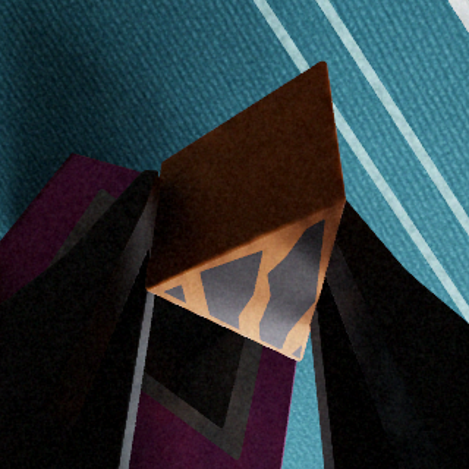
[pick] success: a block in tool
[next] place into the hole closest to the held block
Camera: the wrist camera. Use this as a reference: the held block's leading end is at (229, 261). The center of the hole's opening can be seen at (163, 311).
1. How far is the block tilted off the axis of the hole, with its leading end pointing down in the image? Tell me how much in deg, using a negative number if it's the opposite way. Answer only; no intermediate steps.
-10
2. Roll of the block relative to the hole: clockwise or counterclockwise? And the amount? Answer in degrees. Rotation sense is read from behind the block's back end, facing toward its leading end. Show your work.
Across its leading end, its midline runs from (227, 329) to (230, 204)
Matched to the hole, that would run from (209, 317) to (244, 216)
So it's rolled about 20° counterclockwise
Final answer: counterclockwise, 20°
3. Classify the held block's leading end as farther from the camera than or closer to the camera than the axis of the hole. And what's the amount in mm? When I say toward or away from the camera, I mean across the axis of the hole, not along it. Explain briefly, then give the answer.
Leading end at (229, 261), hole at (163, 311)
Gap along the axis ≈ 19.9 mm
Pushed straight in, it lands at (175, 303)
Its miss has a component of 14.3 px farther from the camera
Scale that way ≈ 3.49 px/mm
Offset = 14.3 / 3.49 = 4.1 mm
Final answer: farther, 4.1 mm
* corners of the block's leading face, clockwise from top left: (160, 161), (291, 241), (298, 362), (142, 290)
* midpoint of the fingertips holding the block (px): (233, 197)
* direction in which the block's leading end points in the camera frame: [-0.69, 0.48, 0.55]
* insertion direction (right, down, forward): [-0.57, 0.62, 0.53]
